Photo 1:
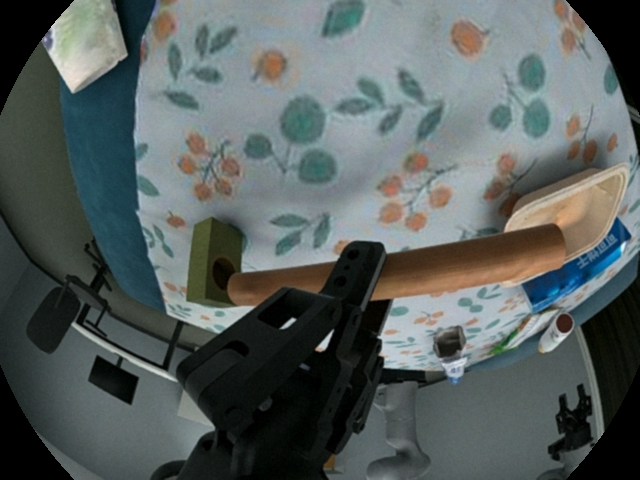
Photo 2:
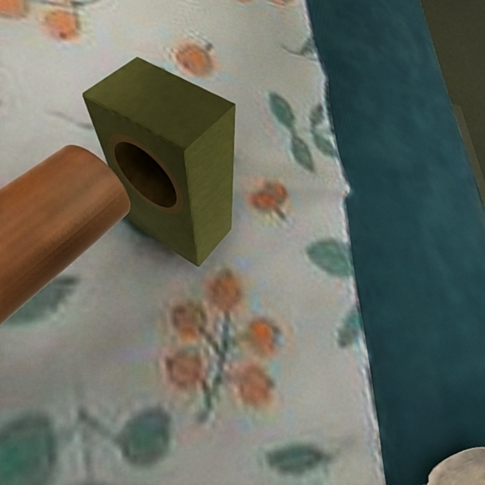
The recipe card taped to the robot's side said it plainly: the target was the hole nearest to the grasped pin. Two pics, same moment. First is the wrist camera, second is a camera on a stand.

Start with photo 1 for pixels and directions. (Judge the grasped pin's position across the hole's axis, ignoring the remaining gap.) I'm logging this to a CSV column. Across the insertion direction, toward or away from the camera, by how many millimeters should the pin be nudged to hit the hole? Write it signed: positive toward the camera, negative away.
-7.7

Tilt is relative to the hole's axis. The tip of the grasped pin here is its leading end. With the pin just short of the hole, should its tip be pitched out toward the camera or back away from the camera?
Out toward the camera

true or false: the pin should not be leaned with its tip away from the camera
true

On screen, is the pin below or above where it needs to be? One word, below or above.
below

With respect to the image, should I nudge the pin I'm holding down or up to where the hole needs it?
up

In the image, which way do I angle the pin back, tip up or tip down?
Tip down

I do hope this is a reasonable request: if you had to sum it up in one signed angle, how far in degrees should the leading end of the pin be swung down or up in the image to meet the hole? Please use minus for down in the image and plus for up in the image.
-4°
